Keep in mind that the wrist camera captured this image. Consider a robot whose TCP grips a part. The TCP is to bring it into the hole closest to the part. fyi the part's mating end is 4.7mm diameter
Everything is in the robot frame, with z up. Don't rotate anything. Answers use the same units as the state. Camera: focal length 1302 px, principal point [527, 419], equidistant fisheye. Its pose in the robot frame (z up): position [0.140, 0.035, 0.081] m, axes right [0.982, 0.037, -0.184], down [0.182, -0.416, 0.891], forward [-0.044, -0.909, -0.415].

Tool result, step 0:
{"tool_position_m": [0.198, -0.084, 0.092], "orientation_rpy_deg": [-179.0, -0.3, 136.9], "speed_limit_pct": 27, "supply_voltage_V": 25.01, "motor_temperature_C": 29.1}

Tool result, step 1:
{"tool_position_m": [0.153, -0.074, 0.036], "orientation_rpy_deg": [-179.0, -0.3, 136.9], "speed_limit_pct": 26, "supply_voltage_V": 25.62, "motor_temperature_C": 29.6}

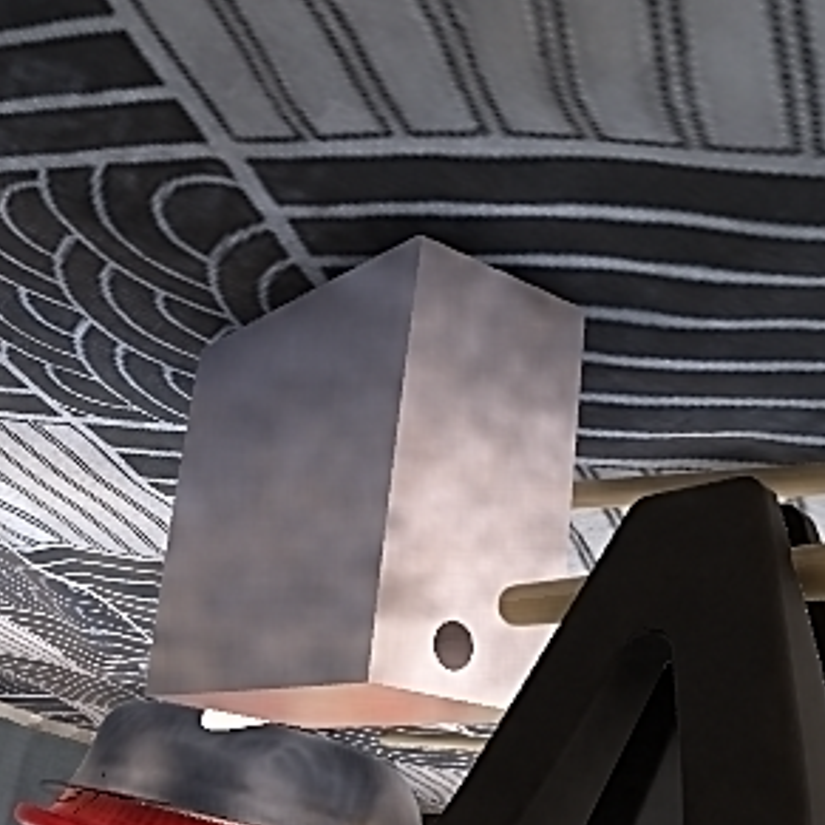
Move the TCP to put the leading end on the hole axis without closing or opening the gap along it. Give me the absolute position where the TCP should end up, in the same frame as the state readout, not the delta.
[0.153, -0.074, 0.040]
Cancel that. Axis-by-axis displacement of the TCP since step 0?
[-0.045, 0.010, -0.056]
